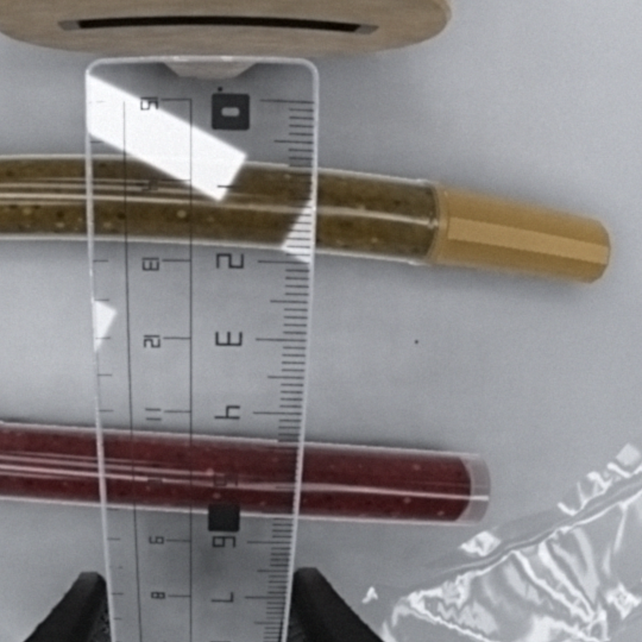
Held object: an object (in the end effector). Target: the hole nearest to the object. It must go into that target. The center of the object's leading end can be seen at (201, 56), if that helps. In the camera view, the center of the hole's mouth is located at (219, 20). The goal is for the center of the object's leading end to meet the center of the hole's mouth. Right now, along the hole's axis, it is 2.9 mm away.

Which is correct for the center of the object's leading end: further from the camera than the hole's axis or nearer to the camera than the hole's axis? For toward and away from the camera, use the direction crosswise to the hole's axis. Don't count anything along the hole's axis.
further
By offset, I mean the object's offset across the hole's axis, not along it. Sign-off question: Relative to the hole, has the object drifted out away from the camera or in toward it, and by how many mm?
Out away from the camera, 7.1 mm
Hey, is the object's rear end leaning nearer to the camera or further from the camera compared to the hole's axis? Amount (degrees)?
1° further
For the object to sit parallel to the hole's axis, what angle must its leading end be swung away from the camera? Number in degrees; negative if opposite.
+1
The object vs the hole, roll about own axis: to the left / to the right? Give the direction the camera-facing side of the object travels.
left
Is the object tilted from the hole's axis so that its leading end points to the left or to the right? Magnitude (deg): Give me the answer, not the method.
0°
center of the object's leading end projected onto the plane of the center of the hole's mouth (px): (201, 33)
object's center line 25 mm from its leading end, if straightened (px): (201, 255)
